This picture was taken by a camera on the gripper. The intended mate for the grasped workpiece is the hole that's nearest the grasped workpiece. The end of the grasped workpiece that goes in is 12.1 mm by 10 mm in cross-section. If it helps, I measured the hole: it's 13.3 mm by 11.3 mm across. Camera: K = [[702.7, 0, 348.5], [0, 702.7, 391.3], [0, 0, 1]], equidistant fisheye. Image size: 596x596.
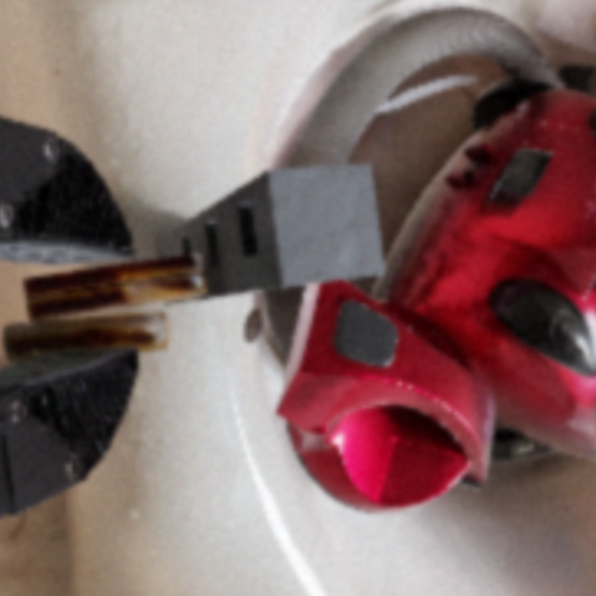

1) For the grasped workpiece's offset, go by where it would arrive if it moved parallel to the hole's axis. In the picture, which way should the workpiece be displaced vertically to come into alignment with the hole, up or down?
Up

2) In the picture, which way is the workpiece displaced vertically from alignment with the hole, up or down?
Down

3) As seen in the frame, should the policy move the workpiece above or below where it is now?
Above
